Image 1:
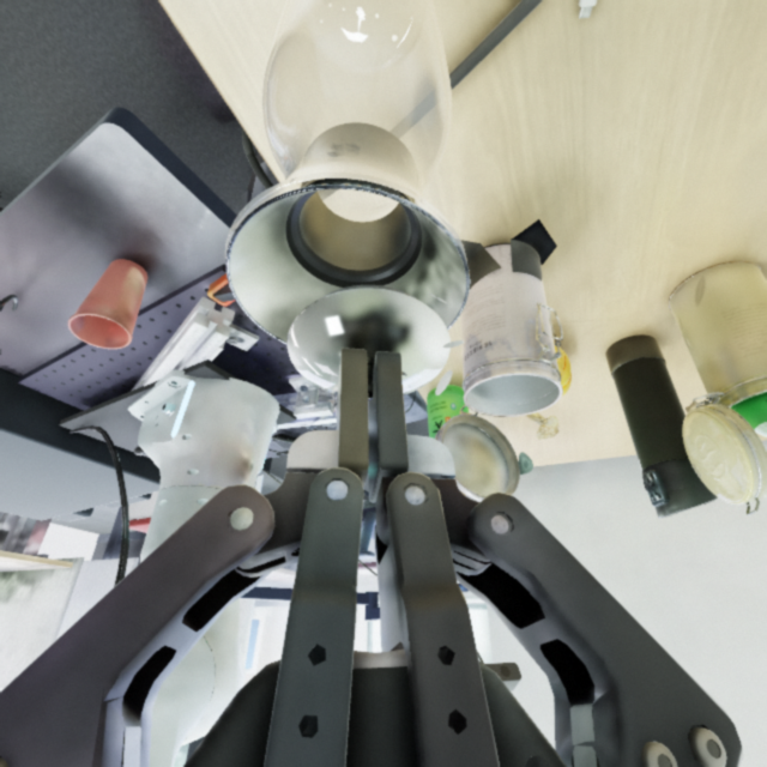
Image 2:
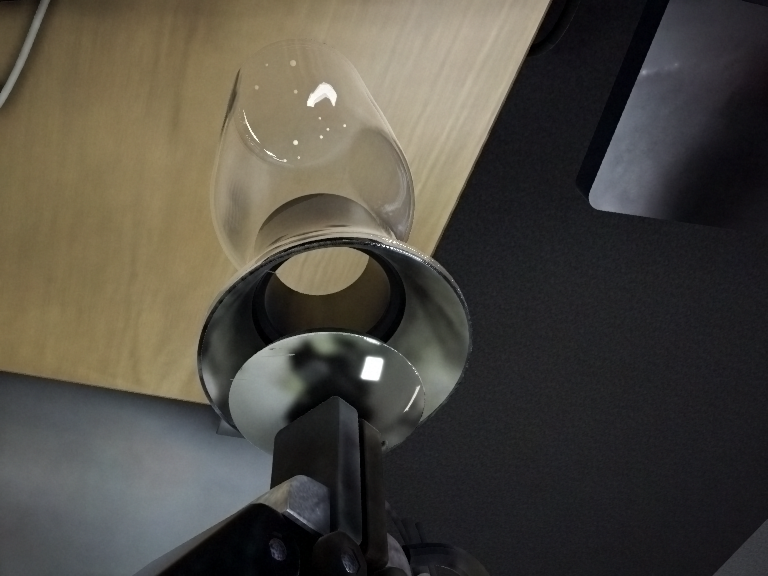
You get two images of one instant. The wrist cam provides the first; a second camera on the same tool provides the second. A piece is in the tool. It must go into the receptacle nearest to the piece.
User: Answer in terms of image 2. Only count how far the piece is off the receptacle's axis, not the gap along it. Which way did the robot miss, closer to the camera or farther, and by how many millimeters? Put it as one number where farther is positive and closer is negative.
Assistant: -6.7 mm
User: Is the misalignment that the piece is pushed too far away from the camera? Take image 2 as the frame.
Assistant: No
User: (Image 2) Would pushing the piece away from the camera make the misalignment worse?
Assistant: No
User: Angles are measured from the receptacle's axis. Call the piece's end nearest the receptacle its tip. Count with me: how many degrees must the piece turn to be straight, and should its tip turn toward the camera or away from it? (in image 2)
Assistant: 4 degrees, away from the camera.
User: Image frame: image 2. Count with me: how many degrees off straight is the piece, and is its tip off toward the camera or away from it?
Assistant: 4 degrees, toward the camera.
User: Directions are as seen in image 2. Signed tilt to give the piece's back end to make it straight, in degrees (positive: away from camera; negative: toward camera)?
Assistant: -4°
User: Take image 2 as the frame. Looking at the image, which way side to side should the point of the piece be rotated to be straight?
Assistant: Left
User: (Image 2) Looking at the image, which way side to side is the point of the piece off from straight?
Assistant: Right
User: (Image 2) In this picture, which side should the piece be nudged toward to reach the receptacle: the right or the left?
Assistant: It should be nudged toward the right.
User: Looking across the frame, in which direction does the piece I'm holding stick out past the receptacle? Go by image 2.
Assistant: To the left.
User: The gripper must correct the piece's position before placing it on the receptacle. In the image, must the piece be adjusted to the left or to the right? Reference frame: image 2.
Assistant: To the right
